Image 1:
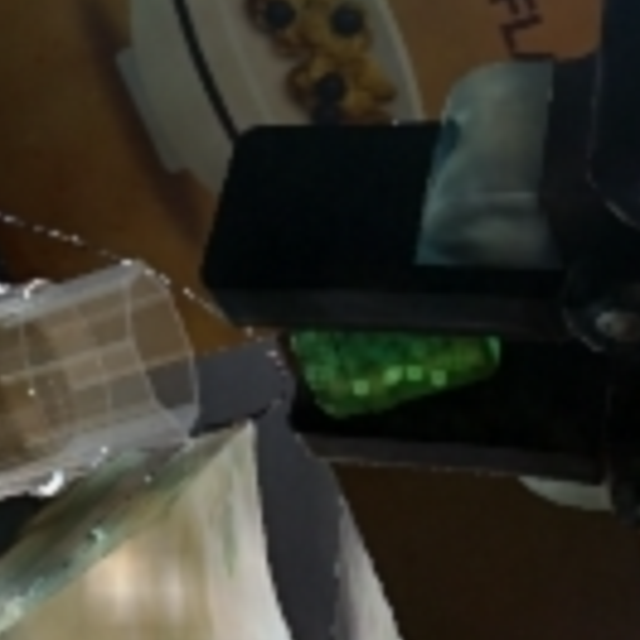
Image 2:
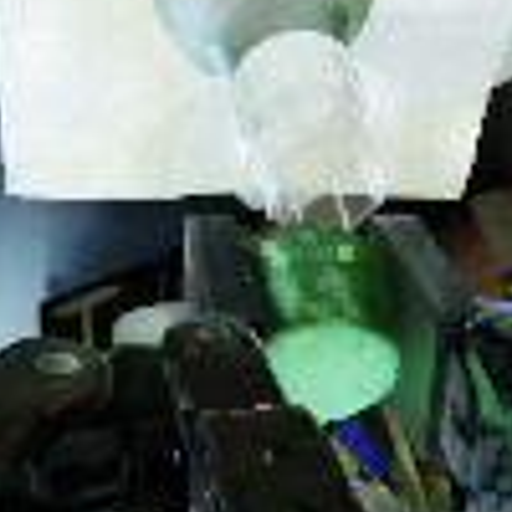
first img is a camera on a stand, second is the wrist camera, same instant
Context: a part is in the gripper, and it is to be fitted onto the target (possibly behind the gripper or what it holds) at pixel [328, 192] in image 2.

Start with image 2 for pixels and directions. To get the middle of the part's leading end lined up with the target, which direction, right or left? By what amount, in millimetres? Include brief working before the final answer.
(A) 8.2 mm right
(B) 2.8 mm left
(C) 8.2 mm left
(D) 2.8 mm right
Leading end at (298,278), target at (328,192)
Gap along the axis ≈ 15.1 mm
Pushed straight on, it lands at (282,213)
Its miss has a component of 49.3 px left
Scale that way ≈ 5.99 px/mm
Offset = 49.3 / 5.99 = 8.2 mm
Final answer: A
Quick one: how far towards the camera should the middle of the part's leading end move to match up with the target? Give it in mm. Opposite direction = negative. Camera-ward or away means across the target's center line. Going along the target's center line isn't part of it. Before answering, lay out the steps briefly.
Image 2: leading end at (298,278), target at (328,192)
Image 1: leading end at (306,310), target at (162,346)
Let g be the gap along the axis, d the offset away from image 2's camera, and s the offset to the right in image 2
s ≈ -8.2 mm
In image 2 it looks 11.8 mm out along the axis: 0.69 g + 0.72 d + 0.02 s = 11.8
In image 1 it looks 0.9 mm across the axis (down is positive): -0.94 d - 0.34 s = 0.9
Solving: g = 15.2 mm, d = 2.0 mm
Final answer: 2.0
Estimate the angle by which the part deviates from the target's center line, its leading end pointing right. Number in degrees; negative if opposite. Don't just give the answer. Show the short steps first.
Leading end at (298,278)
10 mm back along its center line: (309,325)
If it were straight, that would be at (310,325)
The difference has a component of 0.6 px left
At about 6.61 px/mm, that's 0.6 / 6.61 = 0.1 mm
Its back end leans asin(0.1 / 10) = 1° that way, so its leading end points right
Final answer: 1
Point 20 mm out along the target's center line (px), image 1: (331,294)
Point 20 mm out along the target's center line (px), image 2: (353,279)
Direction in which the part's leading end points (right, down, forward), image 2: [-0.06, -0.66, 0.75]
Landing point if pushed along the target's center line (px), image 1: (186,347)
